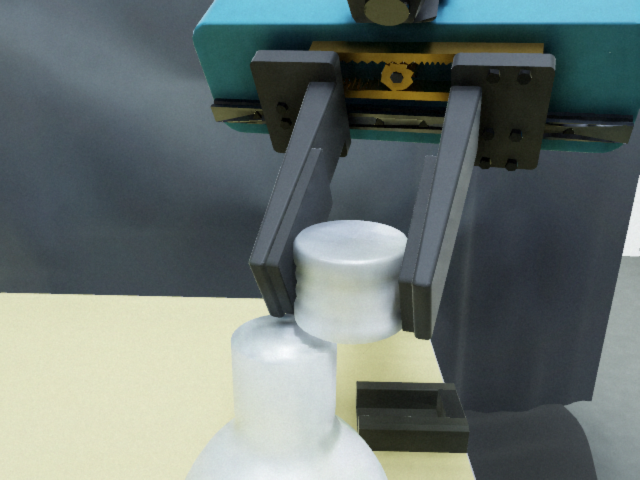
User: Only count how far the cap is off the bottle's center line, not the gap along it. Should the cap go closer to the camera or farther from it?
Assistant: Closer
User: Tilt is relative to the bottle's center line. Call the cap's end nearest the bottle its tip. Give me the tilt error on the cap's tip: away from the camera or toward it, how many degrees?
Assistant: Away from the camera, 2°
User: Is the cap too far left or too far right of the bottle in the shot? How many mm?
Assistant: Right, 17 mm
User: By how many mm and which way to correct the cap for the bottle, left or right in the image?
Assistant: 17 mm left
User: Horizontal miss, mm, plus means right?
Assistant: 17 mm
